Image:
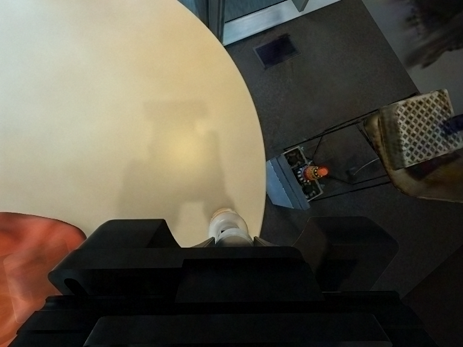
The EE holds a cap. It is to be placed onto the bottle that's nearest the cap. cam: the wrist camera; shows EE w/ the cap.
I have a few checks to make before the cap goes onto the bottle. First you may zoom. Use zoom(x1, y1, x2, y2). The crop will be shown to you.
zoom(180, 180, 280, 280)
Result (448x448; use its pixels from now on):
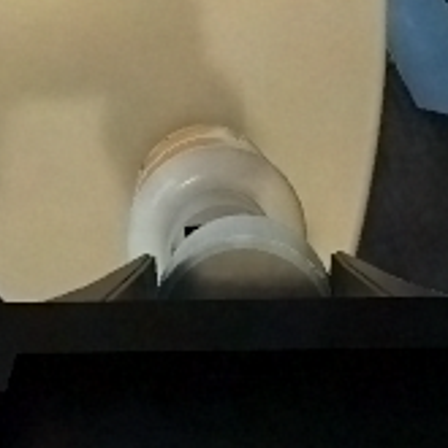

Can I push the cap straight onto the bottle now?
Not yet. Swing the cap's back end 9 deg right and 5 deg closer to the camera, pivoting on its leading end. Move the cap 2.2 mm left. Then slide it straight on.

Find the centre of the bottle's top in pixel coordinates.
[224, 262]

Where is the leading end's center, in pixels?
[245, 297]

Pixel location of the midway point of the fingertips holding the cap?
[238, 269]

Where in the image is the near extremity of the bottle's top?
[207, 206]

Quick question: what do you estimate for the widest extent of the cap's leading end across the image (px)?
169 px

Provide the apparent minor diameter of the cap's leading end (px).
165 px

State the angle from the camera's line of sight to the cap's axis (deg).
26 deg

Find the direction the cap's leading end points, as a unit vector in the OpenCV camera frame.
[0.02, -0.02, 1.00]

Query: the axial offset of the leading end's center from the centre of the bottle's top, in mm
34.8 mm

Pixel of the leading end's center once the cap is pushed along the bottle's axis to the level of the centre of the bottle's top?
[230, 253]
